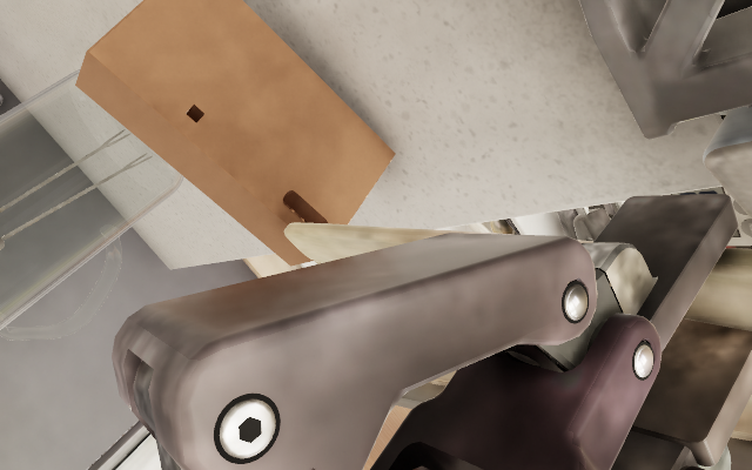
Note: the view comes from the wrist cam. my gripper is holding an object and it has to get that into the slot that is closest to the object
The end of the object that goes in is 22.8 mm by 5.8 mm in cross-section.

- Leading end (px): [297, 241]
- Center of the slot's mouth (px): [306, 212]
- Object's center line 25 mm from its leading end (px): [326, 244]
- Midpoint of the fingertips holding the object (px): [708, 265]
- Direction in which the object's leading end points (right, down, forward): [-0.58, -0.04, 0.81]
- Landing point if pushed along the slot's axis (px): [291, 243]
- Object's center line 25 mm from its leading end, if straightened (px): [323, 233]
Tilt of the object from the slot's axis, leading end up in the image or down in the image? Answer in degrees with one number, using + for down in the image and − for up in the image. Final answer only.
-11
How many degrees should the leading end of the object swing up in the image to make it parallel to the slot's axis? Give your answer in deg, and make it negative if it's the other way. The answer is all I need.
-11
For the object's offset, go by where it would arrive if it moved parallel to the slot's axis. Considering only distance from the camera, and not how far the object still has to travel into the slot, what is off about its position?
It is too close to the camera
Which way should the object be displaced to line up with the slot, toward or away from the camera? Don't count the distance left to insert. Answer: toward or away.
away
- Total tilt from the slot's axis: 11 deg
